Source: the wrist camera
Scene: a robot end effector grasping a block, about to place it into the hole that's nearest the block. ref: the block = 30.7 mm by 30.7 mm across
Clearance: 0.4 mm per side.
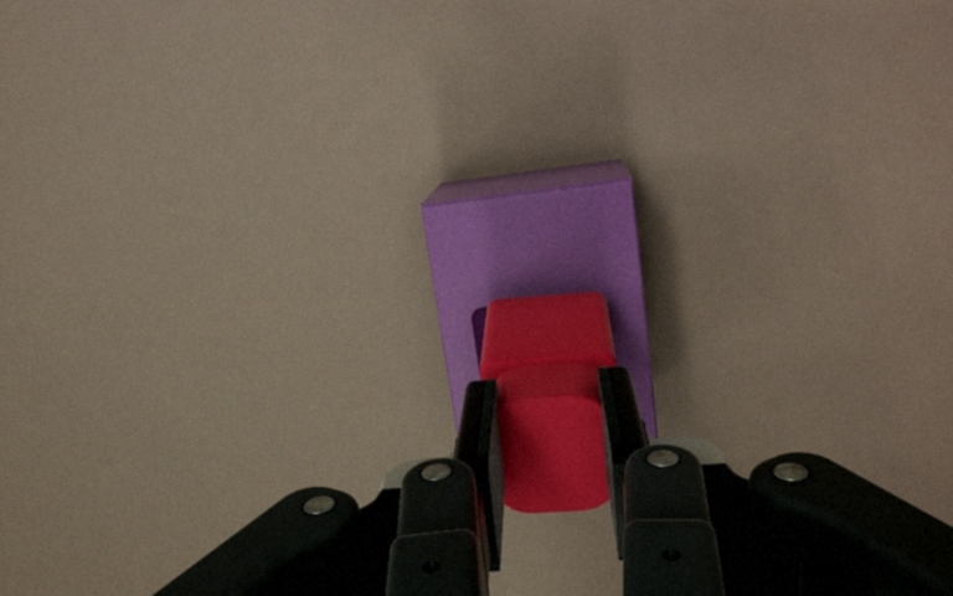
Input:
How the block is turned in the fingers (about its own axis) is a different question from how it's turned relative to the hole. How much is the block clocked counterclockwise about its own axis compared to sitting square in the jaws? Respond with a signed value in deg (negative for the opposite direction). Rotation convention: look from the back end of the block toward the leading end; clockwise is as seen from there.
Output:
0

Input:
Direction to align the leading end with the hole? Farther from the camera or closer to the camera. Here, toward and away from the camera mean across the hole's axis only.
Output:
farther

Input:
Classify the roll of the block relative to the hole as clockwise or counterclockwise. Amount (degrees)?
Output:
clockwise, 2 deg

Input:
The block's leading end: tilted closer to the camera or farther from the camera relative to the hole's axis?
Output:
closer

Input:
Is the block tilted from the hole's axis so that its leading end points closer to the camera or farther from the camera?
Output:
closer

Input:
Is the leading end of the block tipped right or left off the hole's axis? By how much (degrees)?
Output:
left, 1 deg

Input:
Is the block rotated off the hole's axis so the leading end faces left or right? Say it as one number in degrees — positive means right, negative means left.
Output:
-1

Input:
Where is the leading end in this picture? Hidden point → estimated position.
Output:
(550, 349)

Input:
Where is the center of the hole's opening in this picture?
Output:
(536, 358)

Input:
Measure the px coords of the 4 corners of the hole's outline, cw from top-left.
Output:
(469, 308), (588, 295), (601, 407), (486, 418)

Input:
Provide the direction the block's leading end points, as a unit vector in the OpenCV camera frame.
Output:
[0.07, -0.35, 0.94]

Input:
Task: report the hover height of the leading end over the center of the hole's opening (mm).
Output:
3.8 mm

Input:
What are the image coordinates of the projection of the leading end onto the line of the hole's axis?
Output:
(535, 363)

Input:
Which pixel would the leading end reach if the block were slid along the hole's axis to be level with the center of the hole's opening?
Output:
(550, 345)
